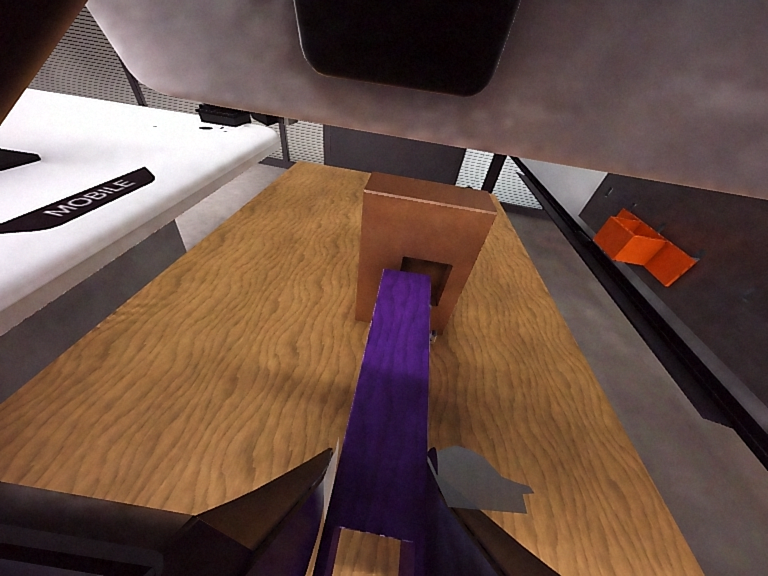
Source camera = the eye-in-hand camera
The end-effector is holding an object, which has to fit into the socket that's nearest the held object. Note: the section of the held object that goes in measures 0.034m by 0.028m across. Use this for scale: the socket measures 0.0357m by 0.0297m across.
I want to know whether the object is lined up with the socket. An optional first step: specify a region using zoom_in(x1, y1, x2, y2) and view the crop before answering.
zoom_in(200, 160, 590, 550)
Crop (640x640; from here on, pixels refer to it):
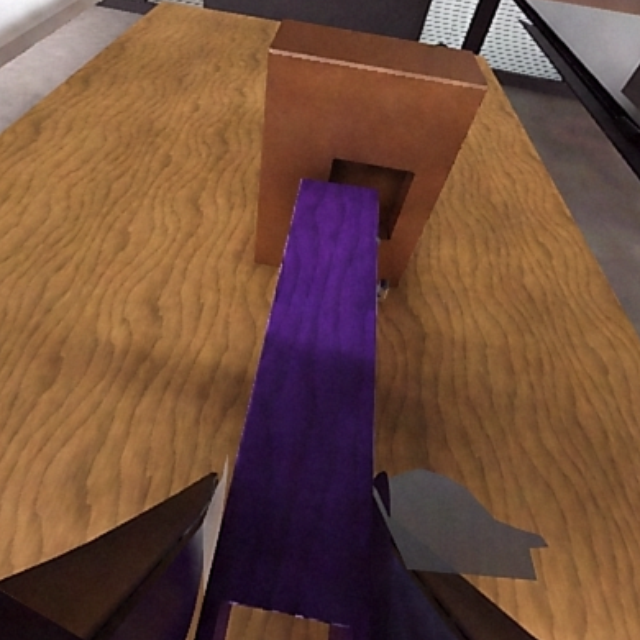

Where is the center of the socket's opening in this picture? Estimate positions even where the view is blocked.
[363, 202]

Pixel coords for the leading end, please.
[334, 216]

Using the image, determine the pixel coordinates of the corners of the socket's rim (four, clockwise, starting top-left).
[333, 157], [415, 172], [389, 240], [318, 228]

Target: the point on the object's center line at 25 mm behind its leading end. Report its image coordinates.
[327, 266]

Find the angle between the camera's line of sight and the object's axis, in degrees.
44

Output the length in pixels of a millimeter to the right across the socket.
2.6

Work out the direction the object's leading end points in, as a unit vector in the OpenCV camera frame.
[0.14, -0.68, 0.72]

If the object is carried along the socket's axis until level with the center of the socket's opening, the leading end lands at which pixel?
[334, 208]

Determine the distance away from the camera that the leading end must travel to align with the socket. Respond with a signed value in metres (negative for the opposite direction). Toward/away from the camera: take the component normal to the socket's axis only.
-0.004

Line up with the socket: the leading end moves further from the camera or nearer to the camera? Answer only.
nearer

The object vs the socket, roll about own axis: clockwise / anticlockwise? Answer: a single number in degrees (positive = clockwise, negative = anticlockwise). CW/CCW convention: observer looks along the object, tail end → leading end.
-3

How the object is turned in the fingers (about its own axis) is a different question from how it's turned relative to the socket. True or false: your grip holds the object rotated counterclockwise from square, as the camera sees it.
True

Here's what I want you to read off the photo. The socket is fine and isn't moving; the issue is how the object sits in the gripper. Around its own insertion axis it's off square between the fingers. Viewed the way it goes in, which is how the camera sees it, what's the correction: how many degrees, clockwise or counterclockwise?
3 degrees clockwise

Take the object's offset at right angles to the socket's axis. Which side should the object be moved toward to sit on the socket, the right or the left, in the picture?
right

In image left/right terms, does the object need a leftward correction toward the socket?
No

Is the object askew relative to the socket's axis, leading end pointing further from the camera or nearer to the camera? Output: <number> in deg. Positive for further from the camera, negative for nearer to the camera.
-2

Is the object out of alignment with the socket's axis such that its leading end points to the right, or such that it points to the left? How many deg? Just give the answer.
1° right
